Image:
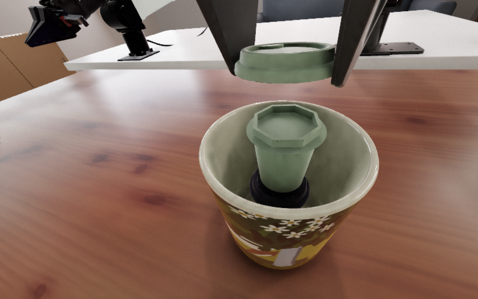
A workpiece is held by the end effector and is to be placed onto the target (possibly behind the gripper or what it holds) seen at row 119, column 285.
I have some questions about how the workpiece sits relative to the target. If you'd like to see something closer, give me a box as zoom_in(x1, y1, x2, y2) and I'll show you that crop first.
zoom_in(200, 30, 390, 220)
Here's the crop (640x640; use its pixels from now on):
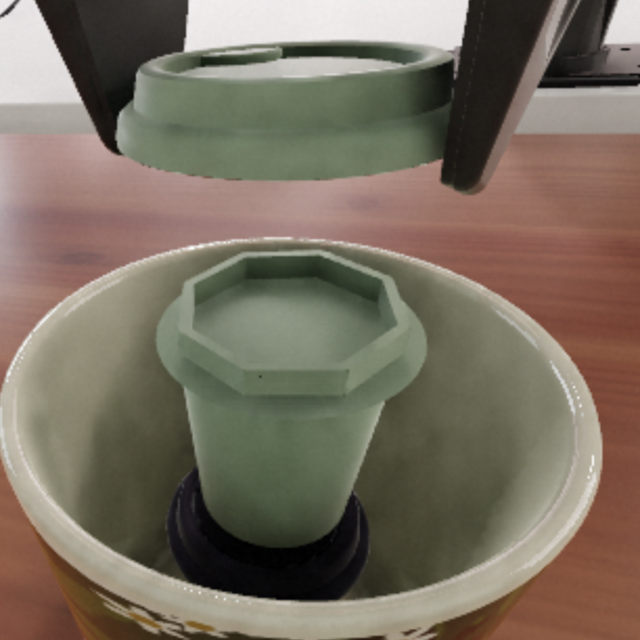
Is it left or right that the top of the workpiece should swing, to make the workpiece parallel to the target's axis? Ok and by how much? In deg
left, 1°
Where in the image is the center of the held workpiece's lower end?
[281, 134]
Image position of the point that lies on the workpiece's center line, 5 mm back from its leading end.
[285, 82]
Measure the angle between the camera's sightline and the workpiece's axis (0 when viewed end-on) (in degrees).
78°
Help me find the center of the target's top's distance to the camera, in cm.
8.3 cm
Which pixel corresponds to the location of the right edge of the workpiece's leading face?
[462, 131]
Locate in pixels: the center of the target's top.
[287, 302]
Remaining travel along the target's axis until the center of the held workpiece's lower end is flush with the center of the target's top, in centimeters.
2.15 cm
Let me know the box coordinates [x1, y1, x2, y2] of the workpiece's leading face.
[117, 103, 466, 182]
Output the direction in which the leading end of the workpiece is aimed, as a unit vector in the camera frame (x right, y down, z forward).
[0.06, 0.81, 0.58]
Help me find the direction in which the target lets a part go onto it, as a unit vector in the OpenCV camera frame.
[0.10, 0.75, 0.66]
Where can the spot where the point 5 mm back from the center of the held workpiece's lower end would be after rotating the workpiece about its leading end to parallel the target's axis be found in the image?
[284, 83]
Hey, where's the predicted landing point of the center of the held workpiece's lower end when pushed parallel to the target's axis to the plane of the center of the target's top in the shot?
[271, 303]
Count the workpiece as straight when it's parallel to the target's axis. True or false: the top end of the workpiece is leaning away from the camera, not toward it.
True
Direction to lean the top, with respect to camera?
Toward the camera.
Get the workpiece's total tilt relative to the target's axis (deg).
6°
